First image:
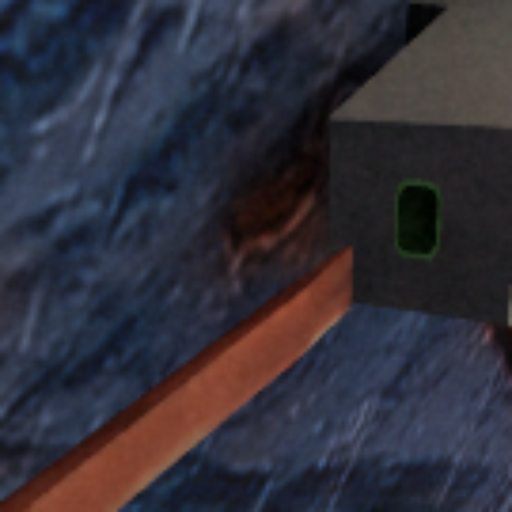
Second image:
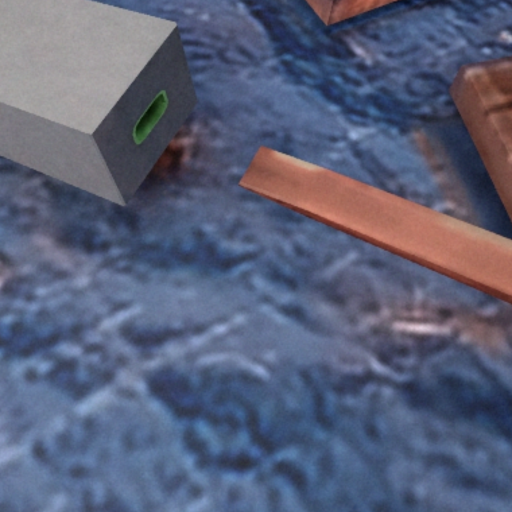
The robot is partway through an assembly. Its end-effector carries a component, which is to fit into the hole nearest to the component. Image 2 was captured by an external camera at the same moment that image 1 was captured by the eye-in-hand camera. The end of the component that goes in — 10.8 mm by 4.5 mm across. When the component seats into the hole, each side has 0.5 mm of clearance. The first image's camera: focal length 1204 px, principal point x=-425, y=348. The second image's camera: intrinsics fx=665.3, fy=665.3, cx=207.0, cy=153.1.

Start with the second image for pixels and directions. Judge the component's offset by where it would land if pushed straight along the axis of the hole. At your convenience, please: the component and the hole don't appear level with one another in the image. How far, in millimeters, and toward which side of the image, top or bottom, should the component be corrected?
Toward the top, 2.8 mm

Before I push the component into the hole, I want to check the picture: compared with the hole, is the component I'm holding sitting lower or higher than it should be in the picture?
lower

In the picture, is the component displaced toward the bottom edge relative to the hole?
Yes

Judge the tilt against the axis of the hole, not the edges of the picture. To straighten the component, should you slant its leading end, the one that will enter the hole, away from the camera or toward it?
away

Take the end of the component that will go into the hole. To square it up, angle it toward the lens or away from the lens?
Away from the lens

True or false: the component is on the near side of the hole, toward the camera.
True

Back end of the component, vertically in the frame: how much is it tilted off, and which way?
4°, down
